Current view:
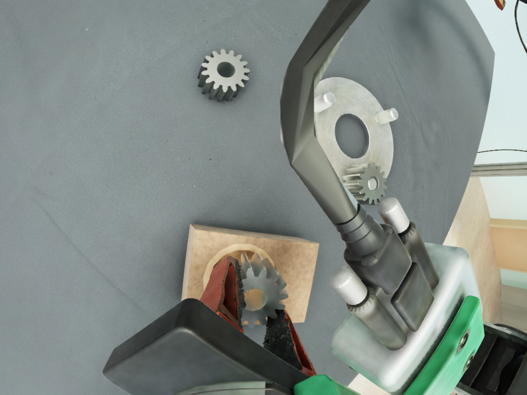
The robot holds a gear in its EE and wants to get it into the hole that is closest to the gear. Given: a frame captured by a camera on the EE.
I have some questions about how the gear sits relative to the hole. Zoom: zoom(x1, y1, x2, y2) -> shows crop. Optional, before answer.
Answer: zoom(190, 230, 330, 370)
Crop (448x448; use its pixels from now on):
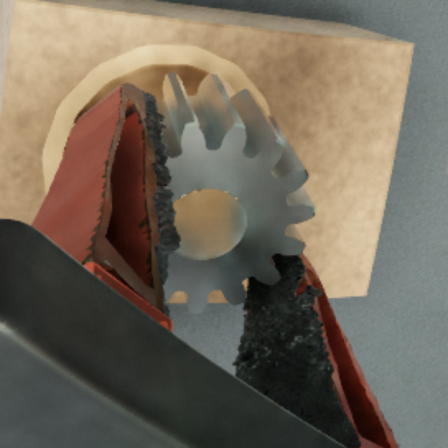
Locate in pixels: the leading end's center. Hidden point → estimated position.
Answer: (184, 163)
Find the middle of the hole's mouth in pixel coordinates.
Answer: (164, 163)
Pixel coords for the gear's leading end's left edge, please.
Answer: (83, 165)
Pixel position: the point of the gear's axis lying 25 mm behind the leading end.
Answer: (204, 224)
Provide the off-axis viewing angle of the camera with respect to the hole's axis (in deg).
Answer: 24 degrees
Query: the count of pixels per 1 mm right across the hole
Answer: 4.2
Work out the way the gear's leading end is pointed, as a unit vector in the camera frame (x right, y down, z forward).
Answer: [-0.21, -0.15, 0.97]
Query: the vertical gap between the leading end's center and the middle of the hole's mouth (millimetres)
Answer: 16 mm
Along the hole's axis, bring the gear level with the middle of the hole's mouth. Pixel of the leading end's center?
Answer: (162, 141)
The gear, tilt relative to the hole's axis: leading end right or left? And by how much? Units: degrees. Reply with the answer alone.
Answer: right, 9 degrees
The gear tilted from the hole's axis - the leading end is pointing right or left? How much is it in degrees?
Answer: right, 9 degrees
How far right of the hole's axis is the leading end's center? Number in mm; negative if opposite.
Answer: 0
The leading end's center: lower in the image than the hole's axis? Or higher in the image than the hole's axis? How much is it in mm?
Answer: higher, 5 mm
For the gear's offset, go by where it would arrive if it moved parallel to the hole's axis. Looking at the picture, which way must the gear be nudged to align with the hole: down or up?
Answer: Down
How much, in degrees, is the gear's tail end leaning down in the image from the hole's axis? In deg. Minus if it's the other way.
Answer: 9
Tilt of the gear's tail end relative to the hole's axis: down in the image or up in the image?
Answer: down
